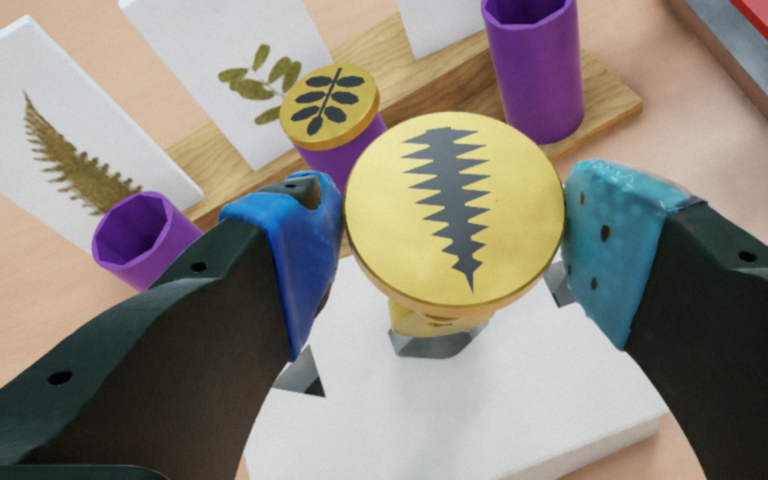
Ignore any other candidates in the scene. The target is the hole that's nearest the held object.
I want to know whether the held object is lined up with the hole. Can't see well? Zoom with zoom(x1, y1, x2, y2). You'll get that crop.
zoom(320, 170, 580, 430)
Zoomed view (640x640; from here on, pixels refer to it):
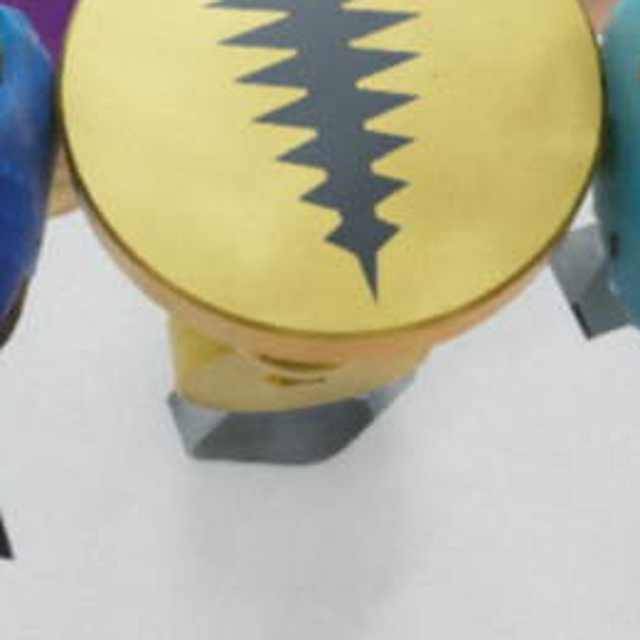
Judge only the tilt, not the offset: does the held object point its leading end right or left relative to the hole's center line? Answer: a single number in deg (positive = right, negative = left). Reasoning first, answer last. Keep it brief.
Leading end at (294,376)
50 mm back along its center line: (314,203)
If it were straight, that would be at (324,202)
The difference has a component of 9.5 px left
At about 11.63 px/mm, that's 9.5 / 11.63 = 0.8 mm
Its tail end leans asin(0.8 / 50) = 1° that way, so its leading end points right
Answer: 1
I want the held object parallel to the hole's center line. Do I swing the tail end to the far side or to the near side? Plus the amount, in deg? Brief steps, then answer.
Leading end at (294,376)
50 mm back along its center line: (314,203)
If it were straight, that would be at (324,202)
The difference has a component of 3.0 px to the near side
At about 10.56 px/mm, that's 3.0 / 10.56 = 0.3 mm
Its tail end leans asin(0.3 / 50) = 0° that way
Answer: 0°
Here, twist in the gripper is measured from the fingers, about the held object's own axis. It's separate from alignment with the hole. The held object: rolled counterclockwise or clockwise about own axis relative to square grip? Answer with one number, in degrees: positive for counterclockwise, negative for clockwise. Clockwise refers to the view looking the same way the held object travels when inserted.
8
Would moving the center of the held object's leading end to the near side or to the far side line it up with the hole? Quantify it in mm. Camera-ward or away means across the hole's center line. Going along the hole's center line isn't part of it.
0.0 mm
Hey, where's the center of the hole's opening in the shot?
(292,386)
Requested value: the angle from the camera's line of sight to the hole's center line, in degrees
17
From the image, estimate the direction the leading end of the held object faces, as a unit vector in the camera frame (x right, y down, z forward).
[0.05, 0.42, 0.91]
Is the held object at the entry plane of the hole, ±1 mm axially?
no
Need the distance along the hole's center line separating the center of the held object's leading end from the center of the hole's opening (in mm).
4.1
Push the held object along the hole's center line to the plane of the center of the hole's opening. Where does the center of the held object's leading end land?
(292,386)
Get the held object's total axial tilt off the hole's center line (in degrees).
1
